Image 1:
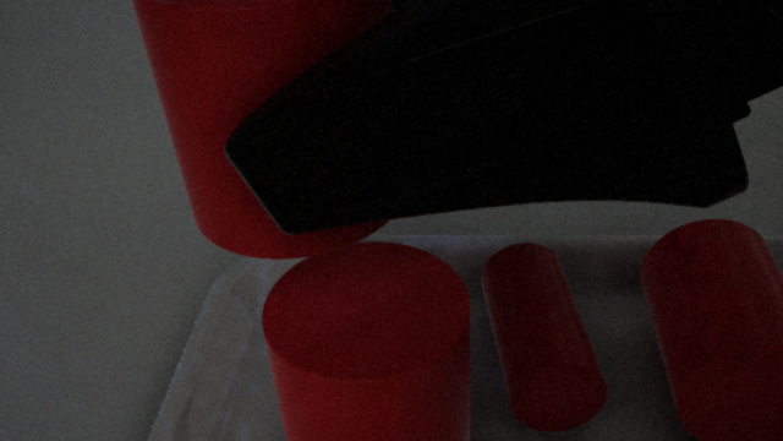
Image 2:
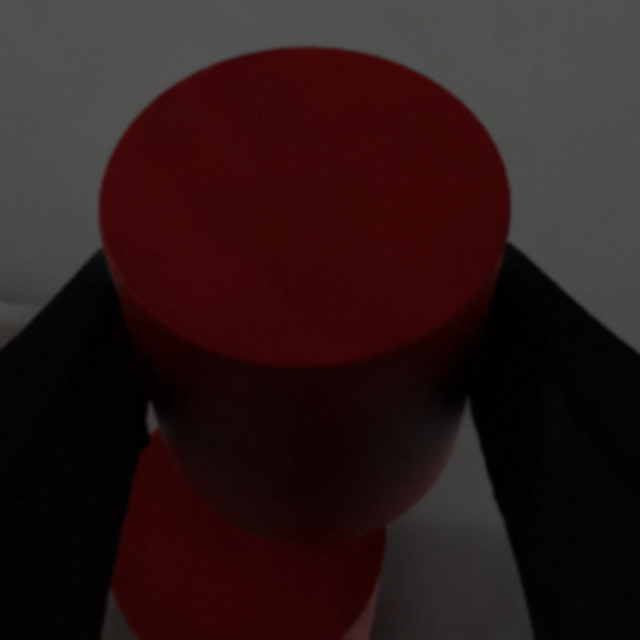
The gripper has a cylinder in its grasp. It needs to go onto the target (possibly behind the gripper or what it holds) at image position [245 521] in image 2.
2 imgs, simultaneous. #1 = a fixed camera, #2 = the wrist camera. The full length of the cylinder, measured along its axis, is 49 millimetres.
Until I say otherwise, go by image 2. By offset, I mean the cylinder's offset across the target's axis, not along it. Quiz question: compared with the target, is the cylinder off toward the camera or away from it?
Away from it

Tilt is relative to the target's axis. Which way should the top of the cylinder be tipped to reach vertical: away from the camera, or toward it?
toward

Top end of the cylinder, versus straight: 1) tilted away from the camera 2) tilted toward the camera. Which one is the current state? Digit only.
1

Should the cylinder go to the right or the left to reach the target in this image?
The left
